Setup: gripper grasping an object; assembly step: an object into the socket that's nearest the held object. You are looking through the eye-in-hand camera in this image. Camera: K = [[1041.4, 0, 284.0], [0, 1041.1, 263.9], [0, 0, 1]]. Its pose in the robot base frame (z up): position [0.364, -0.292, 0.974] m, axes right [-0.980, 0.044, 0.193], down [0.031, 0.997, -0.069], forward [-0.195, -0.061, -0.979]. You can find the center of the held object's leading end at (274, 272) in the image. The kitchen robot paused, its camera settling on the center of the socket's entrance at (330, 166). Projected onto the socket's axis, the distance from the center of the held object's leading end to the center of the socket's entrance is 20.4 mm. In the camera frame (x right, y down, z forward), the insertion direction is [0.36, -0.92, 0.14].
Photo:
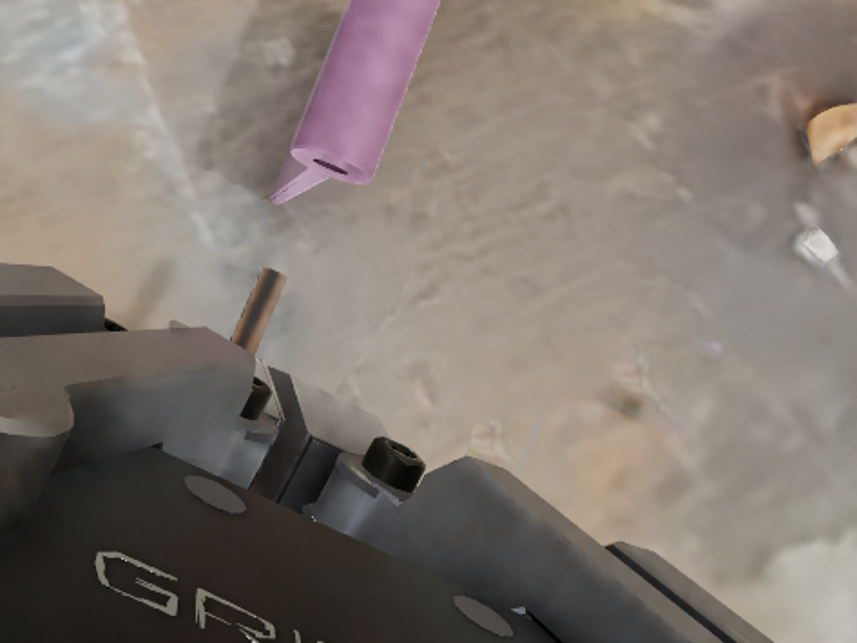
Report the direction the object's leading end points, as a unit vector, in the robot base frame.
[-0.45, -0.87, -0.22]

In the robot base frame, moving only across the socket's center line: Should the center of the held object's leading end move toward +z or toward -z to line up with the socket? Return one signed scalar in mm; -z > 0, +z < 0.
4.2

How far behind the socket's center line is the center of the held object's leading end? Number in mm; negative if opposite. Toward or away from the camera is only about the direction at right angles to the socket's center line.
-4.6

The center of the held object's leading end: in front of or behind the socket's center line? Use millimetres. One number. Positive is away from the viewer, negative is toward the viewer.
-4.6

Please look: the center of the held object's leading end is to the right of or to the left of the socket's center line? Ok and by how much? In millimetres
Left, 2.2 mm

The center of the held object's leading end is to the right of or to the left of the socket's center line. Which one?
Left

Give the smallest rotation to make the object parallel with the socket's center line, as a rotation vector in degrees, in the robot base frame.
[-12, 5, 3]

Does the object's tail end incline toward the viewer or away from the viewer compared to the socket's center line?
Toward

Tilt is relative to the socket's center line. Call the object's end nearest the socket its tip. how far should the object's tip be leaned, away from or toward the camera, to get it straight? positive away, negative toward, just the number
-13°
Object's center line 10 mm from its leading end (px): (252, 327)
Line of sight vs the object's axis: 70°
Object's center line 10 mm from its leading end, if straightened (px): (252, 330)
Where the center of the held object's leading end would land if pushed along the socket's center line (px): (320, 155)
